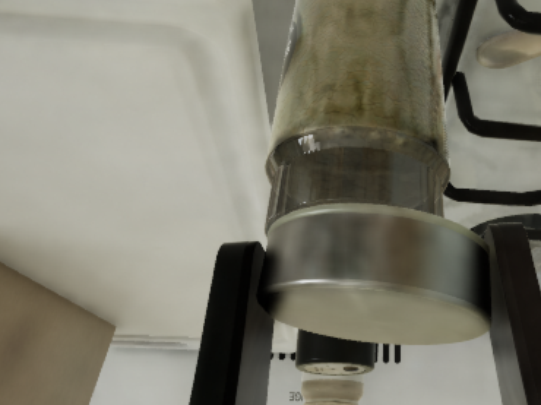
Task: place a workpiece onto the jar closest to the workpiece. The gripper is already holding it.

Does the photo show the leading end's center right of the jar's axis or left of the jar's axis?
right
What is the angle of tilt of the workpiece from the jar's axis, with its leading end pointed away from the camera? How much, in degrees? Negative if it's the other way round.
-1.2
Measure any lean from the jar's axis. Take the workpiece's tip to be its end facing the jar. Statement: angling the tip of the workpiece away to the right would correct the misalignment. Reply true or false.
false
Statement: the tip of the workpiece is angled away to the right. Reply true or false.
true
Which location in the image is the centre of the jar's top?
[355, 239]
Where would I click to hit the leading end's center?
[378, 248]
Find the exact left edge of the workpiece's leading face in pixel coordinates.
[269, 237]
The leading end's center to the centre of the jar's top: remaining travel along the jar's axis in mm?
2.9 mm
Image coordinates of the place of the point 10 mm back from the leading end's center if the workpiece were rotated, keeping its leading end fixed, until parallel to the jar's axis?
[377, 300]
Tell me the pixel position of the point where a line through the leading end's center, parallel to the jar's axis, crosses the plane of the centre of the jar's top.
[378, 234]
